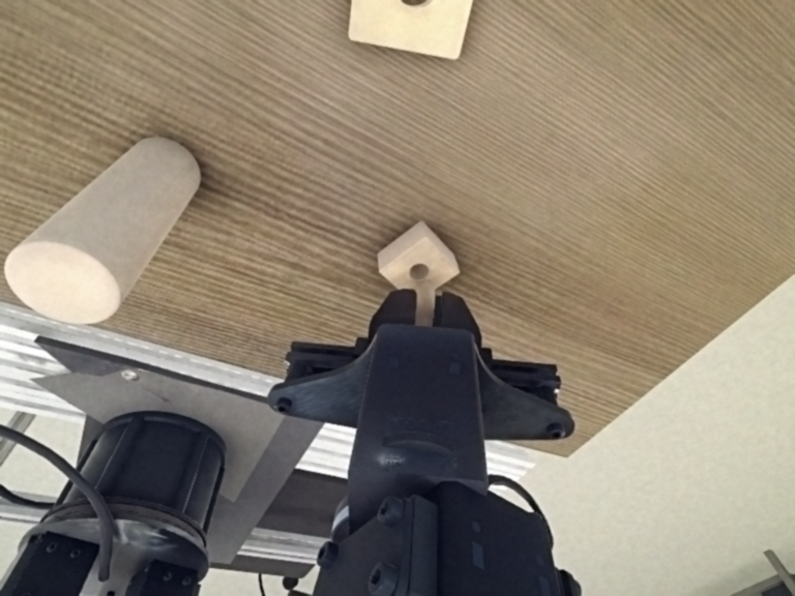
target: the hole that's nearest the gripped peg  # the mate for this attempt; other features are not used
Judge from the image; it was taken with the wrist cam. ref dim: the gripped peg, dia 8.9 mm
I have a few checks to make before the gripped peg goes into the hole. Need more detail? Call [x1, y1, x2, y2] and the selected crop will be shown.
[360, 240, 470, 350]
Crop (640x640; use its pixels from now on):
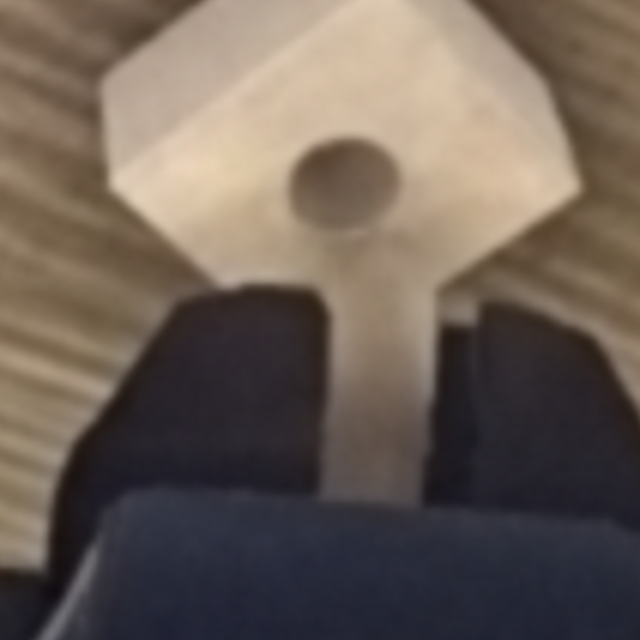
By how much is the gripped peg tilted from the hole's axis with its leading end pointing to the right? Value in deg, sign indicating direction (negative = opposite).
8
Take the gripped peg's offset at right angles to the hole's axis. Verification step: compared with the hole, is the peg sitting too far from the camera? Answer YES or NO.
YES
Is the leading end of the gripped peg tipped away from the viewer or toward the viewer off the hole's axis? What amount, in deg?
Away, 8°
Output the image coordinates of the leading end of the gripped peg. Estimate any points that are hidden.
(384, 270)
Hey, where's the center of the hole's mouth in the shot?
(344, 188)
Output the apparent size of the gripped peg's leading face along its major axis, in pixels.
102 px
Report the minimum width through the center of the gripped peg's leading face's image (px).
87 px
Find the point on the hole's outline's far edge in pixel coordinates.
(354, 233)
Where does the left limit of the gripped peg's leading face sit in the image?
(334, 278)
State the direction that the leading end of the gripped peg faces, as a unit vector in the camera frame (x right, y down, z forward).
[0.09, -0.52, 0.85]
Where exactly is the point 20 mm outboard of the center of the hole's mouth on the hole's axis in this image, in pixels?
(375, 327)
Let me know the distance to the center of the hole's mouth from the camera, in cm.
22.2 cm
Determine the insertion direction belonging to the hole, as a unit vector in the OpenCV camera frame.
[-0.09, -0.60, 0.79]
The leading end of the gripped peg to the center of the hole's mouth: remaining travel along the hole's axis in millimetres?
1.7 mm
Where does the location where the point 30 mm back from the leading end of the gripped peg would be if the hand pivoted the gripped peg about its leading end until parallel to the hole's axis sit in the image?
(437, 493)
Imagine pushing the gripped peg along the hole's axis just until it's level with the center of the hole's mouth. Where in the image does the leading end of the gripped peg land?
(382, 258)
